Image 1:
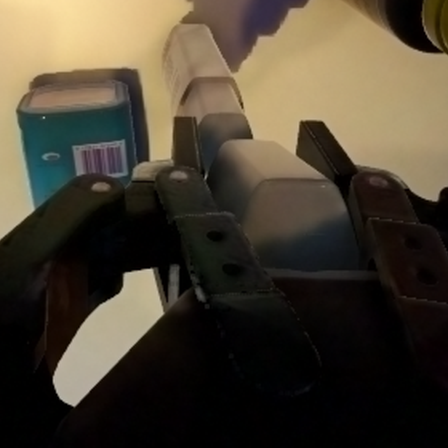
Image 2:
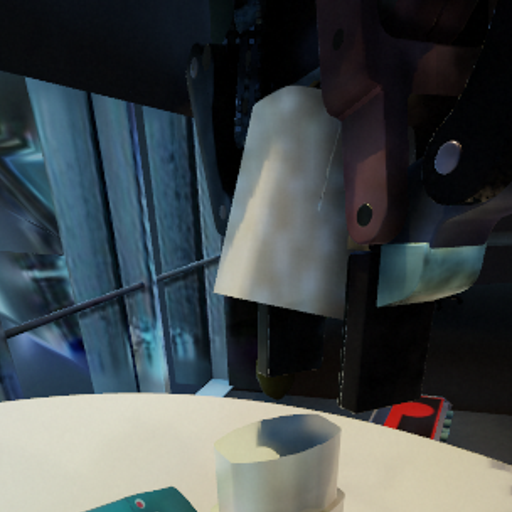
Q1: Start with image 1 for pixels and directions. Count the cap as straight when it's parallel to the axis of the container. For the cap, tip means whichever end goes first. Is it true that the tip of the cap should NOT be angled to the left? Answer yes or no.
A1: yes
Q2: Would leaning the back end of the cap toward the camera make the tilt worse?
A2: Yes
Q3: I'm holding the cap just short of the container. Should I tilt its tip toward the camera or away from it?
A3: Toward the camera.
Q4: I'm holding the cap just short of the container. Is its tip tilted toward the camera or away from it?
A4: Away from the camera.
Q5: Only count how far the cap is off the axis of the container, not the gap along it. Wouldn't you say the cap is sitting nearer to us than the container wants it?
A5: Yes
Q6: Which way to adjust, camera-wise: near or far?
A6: Far.
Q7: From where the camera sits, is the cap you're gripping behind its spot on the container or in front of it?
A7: In front
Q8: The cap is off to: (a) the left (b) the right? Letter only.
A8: b
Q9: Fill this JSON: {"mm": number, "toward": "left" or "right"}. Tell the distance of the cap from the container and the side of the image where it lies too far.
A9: {"mm": 2.9, "toward": "right"}
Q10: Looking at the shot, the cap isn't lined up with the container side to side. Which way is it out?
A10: Right
